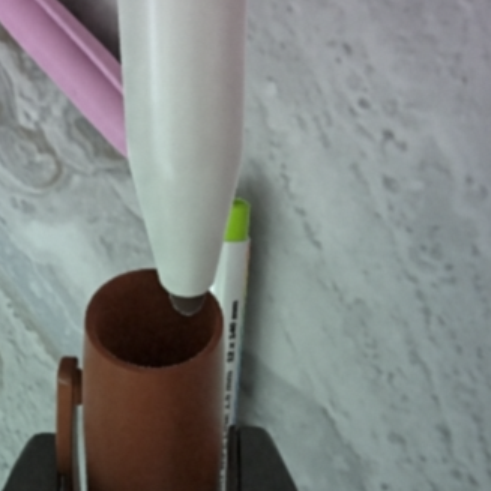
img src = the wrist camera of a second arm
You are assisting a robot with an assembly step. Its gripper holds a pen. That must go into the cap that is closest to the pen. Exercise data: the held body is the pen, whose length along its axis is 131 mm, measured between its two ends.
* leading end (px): (188, 312)
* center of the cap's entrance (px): (154, 317)
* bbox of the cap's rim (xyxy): [93, 273, 215, 365]
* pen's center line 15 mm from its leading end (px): (184, 117)
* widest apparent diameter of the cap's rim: 122 px
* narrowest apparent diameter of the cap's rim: 92 px
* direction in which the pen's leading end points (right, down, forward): [0.05, 0.94, 0.34]

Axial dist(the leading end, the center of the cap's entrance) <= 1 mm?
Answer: no
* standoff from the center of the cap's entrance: 0.49 cm
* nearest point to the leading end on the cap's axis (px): (154, 271)
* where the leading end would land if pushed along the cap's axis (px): (186, 358)

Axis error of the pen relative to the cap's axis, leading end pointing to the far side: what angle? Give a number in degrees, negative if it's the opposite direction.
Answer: -14

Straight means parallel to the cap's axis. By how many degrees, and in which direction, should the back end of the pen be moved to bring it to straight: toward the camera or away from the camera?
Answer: 14°, toward the camera

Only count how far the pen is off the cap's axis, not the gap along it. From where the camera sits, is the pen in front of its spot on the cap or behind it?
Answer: in front

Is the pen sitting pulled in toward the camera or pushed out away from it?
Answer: Pulled in toward the camera, 3.9 mm.
